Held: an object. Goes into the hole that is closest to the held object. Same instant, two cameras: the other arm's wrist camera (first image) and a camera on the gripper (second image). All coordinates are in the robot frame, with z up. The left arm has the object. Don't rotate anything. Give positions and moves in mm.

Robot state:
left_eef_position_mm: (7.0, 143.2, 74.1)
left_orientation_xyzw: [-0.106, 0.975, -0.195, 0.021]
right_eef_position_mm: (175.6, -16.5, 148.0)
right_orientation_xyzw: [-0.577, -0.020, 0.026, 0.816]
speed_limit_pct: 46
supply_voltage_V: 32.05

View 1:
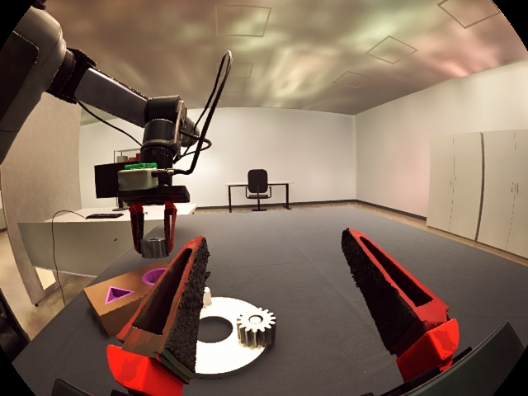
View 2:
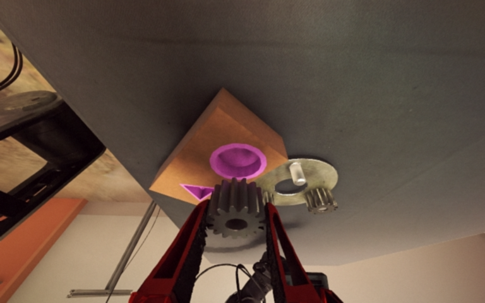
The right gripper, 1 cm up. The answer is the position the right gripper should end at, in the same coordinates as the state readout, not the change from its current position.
(175.6, -16.5, 158.0)
